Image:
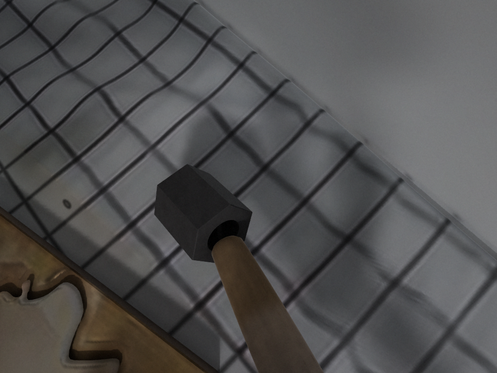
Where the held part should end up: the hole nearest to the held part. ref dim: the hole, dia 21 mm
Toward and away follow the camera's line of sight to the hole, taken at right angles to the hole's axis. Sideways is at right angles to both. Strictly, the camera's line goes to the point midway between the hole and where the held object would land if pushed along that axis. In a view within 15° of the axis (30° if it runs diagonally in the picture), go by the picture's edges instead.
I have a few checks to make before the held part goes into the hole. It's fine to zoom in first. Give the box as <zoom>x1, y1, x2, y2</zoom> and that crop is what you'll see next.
<zoom>170, 150, 380, 360</zoom>
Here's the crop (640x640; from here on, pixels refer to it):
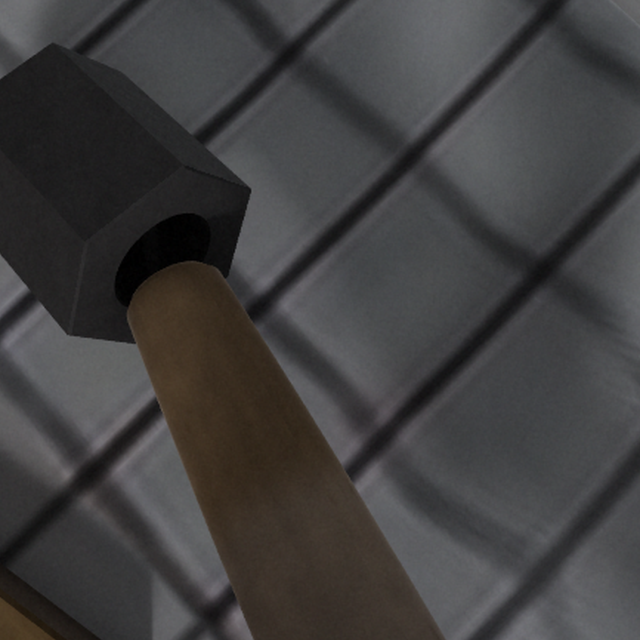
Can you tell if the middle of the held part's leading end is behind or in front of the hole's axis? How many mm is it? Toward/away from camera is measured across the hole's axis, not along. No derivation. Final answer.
Behind, 0.2 mm
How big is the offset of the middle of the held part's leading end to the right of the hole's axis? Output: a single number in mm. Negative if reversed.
-2.1
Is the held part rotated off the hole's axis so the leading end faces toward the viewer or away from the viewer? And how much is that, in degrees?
Toward, 2°
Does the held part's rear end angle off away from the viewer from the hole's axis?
Yes
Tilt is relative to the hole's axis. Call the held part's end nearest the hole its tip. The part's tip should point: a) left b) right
a
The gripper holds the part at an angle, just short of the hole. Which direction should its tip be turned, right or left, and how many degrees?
Left, 15 degrees
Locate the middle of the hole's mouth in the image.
(163, 261)
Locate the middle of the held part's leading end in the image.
(168, 284)
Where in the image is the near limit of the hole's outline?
(140, 236)
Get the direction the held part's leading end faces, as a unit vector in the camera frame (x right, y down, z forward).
[-0.43, -0.70, 0.57]
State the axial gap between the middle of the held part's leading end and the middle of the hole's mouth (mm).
4.0 mm
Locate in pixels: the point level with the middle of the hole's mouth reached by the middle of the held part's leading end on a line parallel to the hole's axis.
(155, 270)
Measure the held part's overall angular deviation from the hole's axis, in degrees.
15°
